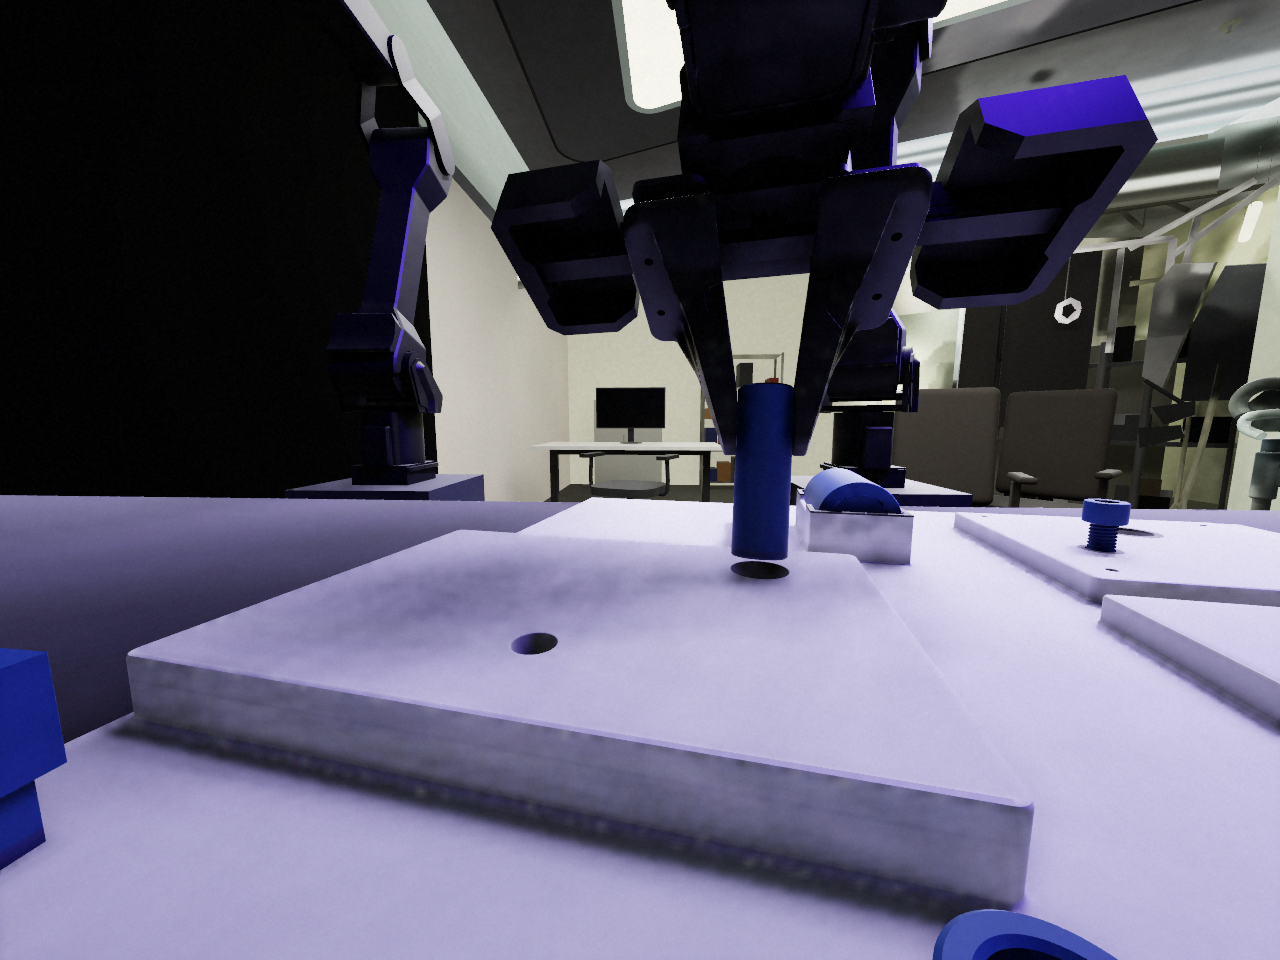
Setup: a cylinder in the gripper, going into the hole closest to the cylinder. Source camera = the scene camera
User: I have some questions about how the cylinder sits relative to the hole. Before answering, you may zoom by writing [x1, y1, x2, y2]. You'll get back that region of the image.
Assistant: [640, 340, 920, 620]
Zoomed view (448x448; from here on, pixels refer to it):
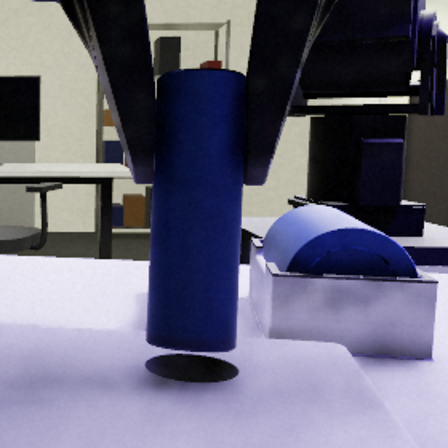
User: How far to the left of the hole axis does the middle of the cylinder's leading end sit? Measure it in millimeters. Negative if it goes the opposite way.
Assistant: 0
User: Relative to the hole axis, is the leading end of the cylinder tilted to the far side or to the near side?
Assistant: near side
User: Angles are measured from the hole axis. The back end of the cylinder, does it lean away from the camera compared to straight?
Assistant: Yes
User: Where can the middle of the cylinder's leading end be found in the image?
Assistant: (190, 345)
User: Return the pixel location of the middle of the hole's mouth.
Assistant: (191, 366)
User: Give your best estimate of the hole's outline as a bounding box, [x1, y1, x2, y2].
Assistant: [145, 353, 238, 381]
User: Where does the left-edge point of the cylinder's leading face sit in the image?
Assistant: (145, 342)
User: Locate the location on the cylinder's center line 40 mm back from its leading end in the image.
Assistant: (198, 128)
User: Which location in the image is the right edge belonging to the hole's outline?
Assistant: (238, 370)
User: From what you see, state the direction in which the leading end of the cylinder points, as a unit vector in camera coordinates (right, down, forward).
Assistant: [-0.04, 1.00, -0.01]
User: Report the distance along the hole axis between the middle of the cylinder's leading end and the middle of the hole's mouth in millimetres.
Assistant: 4 mm
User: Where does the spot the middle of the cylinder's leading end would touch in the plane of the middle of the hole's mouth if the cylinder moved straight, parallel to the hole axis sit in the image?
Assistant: (189, 369)
